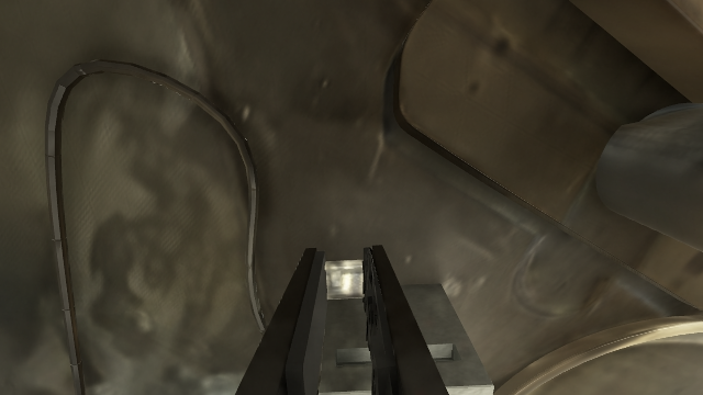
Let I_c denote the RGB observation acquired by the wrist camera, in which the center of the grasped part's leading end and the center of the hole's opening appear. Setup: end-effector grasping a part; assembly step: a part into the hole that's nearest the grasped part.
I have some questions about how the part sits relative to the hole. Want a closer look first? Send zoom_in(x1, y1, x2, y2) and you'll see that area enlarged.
zoom_in(240, 215, 420, 395)
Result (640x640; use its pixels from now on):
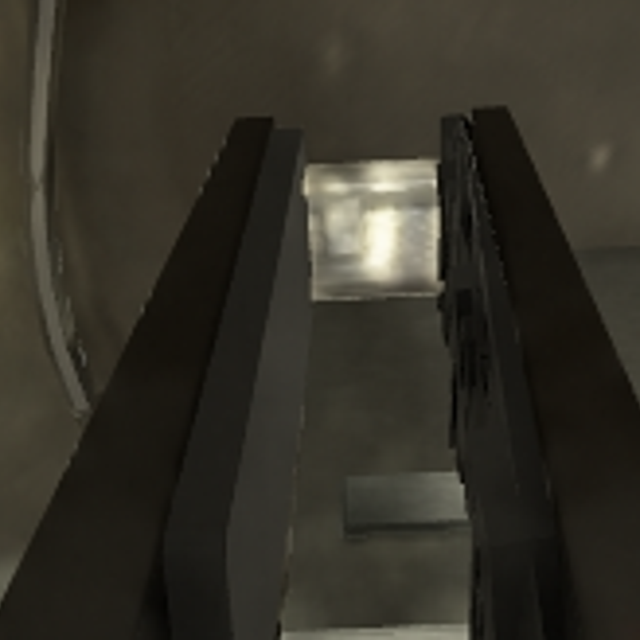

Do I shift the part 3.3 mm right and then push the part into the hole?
Not yet. Tilt the part's rear end 6.1° towards the camera, pivoting on its leading end. Then make that move, and slide it straight in.
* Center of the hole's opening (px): x=421, y=502
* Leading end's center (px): x=378, y=287
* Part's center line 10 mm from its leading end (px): x=374, y=197
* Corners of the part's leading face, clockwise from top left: x=301, y=278, x=455, y=270, x=459, y=297, x=298, y=306
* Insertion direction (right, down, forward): [0.04, 0.94, 0.34]
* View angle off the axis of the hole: 38.7°

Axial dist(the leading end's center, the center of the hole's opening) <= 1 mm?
No
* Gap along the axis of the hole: 30.3 mm
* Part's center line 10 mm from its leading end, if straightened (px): x=373, y=203
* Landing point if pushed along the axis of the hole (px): x=392, y=507
